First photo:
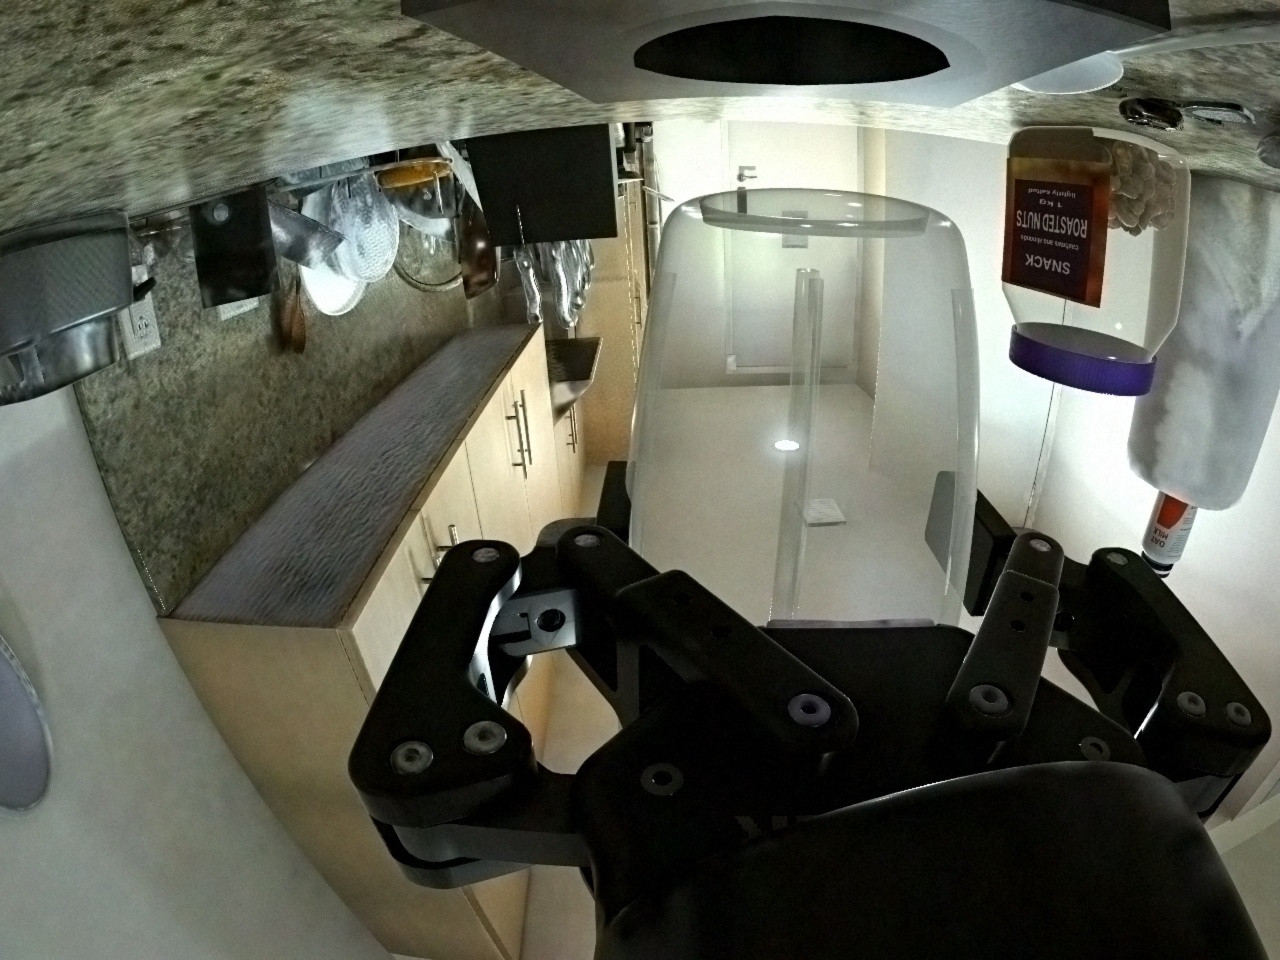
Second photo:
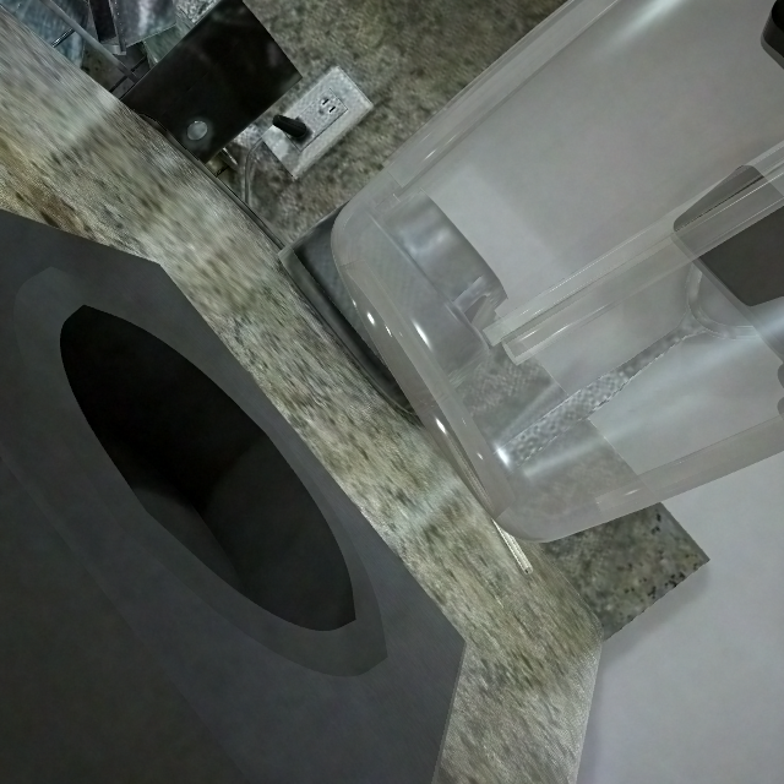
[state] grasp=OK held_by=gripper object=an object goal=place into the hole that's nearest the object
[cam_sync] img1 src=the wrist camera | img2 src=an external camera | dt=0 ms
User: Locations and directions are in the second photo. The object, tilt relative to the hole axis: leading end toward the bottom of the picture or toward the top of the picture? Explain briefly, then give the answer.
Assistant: Leading end at (418, 390)
50 mm back along its center line: (665, 238)
If it were straight, that would be at (640, 202)
The difference has a component of 43.1 px toward the bottom of the picture
At about 5.83 px/mm, that's 43.1 / 5.83 = 7.4 mm
Its back end leans asin(7.4 / 50) = 9° that way, so its leading end points toward the top of the picture
So: Up
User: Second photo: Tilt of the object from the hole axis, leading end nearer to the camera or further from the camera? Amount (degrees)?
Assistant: 0°
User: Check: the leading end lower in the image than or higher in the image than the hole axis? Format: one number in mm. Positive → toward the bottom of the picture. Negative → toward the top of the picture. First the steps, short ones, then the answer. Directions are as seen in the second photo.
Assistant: Leading end at (418, 390), hole at (220, 462)
Gap along the axis ≈ 37.9 mm
Pushed straight in, it lands at (260, 524)
Its miss has a component of 72.6 px toward the bottom of the picture
Scale that way ≈ 5.38 px/mm
Offset = 72.6 / 5.38 = 13.5 mm
So: 13.5
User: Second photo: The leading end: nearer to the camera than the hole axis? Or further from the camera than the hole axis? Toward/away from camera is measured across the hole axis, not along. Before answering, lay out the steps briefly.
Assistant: The second photo: leading end at (418, 390), hole at (220, 462)
The first photo: leading end at (814, 206), hole at (790, 58)
Let g be the gap along the axis, d the offset away from the second photo's camera, and s the offset downward in the second photo
s ≈ 13.5 mm
In the second photo it looks 34.1 mm out along the axis: 0.95 g + 0.31 d - 0.01 s = 34.1
In the first photo it looks 4.5 mm across the axis (right is positive): -1.0 d - 0.06 s = 4.5
Solving: g = 37.8 mm, d = -5.3 mm
So: Nearer
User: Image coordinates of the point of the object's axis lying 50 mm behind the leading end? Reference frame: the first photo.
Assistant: (805, 421)
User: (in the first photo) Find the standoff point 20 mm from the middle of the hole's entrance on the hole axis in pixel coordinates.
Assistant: (793, 135)
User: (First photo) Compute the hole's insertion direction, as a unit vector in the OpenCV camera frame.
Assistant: [-0.05, -0.90, -0.43]
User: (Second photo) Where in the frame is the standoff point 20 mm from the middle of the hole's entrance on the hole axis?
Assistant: (299, 394)
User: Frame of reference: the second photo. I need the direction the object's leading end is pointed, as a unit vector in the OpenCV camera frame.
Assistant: [-0.84, 0.52, 0.11]
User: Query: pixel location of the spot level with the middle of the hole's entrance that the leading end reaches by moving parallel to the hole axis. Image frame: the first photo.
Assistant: (810, 46)
